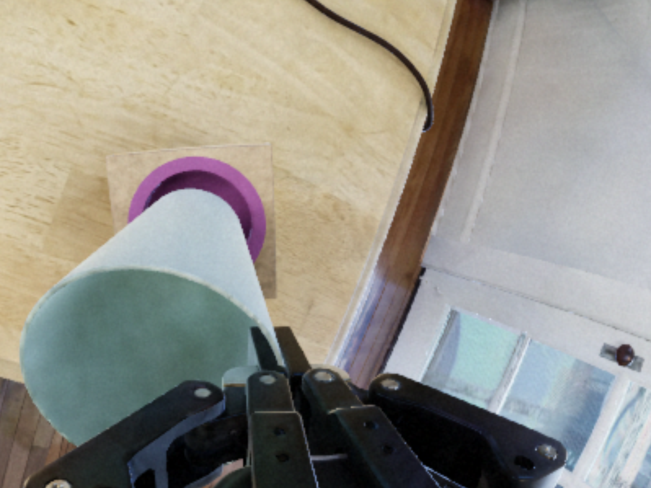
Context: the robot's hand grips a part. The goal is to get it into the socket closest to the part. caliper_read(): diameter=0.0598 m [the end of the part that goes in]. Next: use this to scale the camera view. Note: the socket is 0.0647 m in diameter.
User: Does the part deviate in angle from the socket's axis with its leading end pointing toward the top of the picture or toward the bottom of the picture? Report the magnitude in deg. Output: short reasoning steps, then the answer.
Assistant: Leading end at (192, 235)
50 mm back along its center line: (180, 276)
If it were straight, that would be at (181, 260)
The difference has a component of 17.0 px toward the bottom of the picture
At about 2.07 px/mm, that's 17.0 / 2.07 = 8.2 mm
Its tail end leans asin(8.2 / 50) = 9° that way, so its leading end points toward the top of the picture
So: 9° up
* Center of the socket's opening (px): (195, 225)
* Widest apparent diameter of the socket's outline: 111 px
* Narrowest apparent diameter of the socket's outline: 107 px
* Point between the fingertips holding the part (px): (267, 350)
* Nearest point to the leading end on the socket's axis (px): (194, 229)
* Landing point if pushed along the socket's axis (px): (194, 231)
